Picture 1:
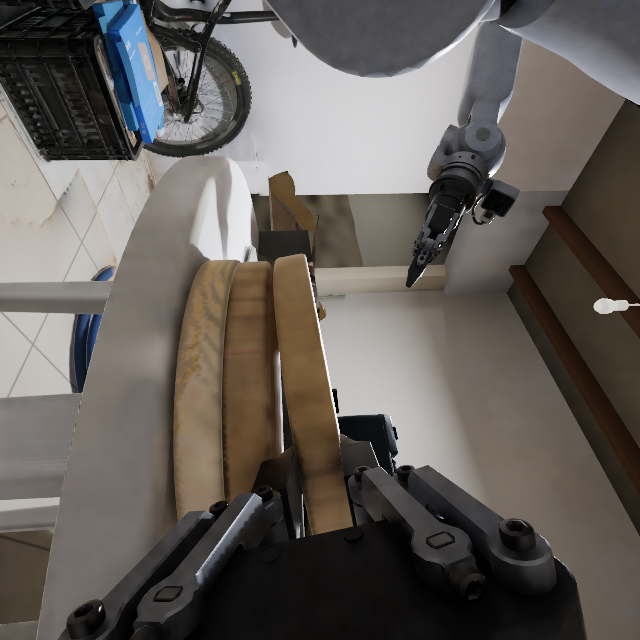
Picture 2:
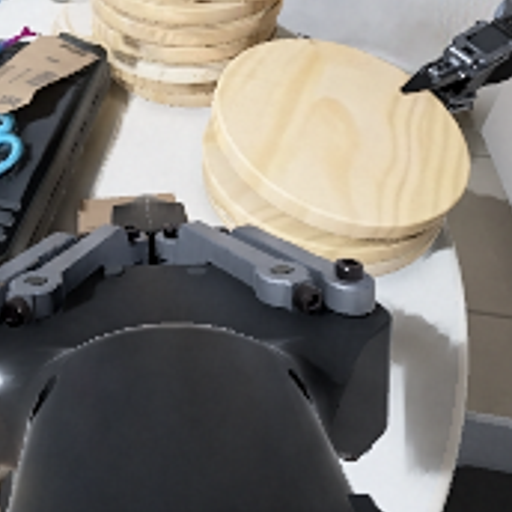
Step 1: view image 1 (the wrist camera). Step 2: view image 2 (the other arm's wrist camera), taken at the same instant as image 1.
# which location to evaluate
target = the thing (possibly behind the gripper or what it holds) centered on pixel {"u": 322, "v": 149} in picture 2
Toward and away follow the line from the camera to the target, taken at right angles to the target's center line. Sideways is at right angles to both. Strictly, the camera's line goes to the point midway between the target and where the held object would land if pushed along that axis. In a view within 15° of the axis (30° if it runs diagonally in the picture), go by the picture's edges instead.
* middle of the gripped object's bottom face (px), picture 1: (306, 407)
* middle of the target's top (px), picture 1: (277, 410)
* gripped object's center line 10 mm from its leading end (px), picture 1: (320, 404)
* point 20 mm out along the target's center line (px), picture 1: (306, 409)
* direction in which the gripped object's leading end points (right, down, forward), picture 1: [-0.98, 0.19, 0.00]
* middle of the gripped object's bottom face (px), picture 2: (331, 132)
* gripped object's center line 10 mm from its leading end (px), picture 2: (336, 124)
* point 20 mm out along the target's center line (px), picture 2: (326, 132)
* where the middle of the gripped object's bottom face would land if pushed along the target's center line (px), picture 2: (327, 149)
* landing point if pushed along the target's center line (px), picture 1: (277, 409)
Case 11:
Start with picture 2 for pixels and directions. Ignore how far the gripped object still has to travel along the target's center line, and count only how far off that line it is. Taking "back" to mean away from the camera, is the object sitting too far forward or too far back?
too far back
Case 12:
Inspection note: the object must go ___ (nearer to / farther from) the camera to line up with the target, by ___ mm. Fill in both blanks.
Nearer to, 2 mm
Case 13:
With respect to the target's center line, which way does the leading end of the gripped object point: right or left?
left
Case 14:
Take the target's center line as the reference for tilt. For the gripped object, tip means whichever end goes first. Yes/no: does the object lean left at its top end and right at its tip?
no
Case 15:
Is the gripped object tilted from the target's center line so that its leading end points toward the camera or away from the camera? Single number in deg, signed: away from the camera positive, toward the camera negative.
1.5
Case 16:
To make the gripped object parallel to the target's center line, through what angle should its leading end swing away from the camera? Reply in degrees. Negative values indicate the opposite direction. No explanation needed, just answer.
-1.5
